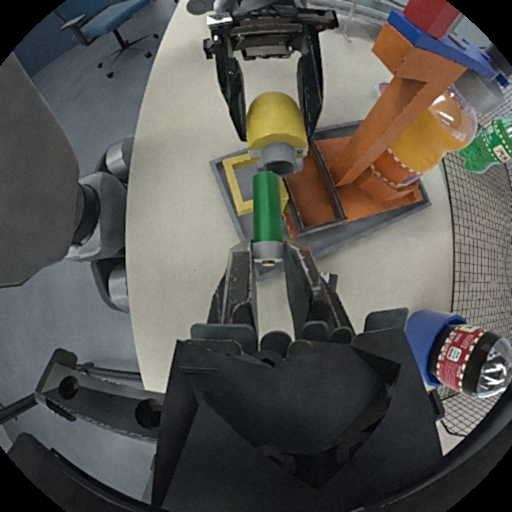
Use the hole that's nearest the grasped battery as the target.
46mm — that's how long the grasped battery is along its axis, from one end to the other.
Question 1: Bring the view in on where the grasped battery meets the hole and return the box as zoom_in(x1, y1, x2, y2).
zoom_in(190, 140, 360, 310)
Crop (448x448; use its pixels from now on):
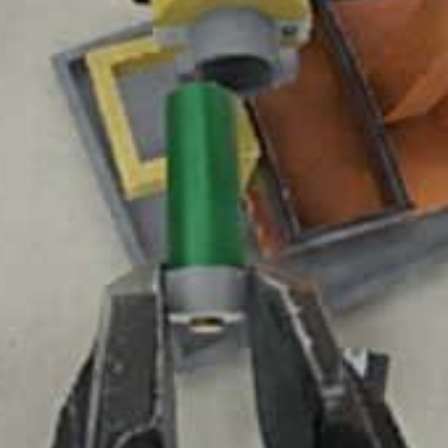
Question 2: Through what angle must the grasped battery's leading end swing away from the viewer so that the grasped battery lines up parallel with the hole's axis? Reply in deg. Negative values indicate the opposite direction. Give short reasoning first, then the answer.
Leading end at x=199, y=98
30 mm back along its center line: x=204, y=242
If it were straight, that would be at x=207, y=242
The difference has a component of 0.8 px away from the viewer
At about 1.46 px/mm, that's 0.8 / 1.46 = 0.5 mm
Its back end leans asin(0.5 / 30) = 1° that way, so its leading end points toward the viewer
So: 1
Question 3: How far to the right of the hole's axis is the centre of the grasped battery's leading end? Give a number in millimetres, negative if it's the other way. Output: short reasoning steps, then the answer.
Leading end at x=199, y=98, hole at x=236, y=77
Gap along the axis ≈ 6.5 mm
Pushed straight in, it lands at x=198, y=71
Its miss has a component of 37.6 px to the left
Scale that way ≈ 4.84 px/mm
Offset = 37.6 / 4.84 = 7.8 mm
So: -7.8
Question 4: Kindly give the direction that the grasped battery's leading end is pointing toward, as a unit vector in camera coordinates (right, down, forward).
[-0.02, -0.99, 0.14]
